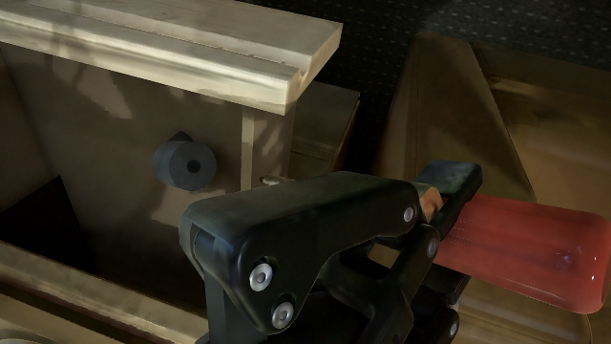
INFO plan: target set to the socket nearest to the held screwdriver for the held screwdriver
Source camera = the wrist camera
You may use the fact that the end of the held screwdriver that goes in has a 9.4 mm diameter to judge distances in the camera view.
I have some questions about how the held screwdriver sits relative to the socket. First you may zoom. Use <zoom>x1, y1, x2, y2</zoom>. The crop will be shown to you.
<zoom>150, 110, 290, 250</zoom>
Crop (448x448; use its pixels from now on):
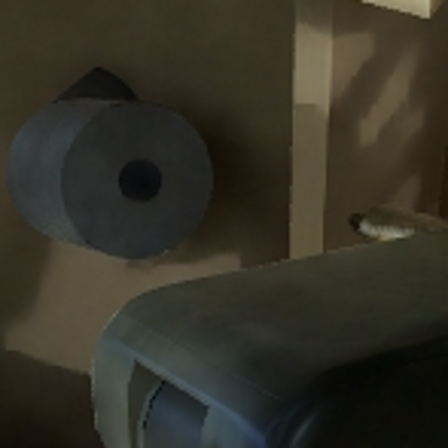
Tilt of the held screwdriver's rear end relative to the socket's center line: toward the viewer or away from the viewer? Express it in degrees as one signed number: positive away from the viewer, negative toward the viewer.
0
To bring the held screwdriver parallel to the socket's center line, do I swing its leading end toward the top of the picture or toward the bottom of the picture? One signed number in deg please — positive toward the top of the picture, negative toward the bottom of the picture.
-3
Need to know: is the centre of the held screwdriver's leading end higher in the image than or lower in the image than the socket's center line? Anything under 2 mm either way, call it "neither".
neither
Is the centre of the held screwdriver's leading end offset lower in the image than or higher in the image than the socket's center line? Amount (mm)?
Lower, 0.8 mm
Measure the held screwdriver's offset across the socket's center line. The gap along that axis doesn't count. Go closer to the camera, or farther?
Closer.
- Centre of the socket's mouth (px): x=140, y=180
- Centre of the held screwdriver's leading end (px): x=349, y=218
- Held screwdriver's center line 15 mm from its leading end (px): x=389, y=229
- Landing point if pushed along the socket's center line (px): x=158, y=186
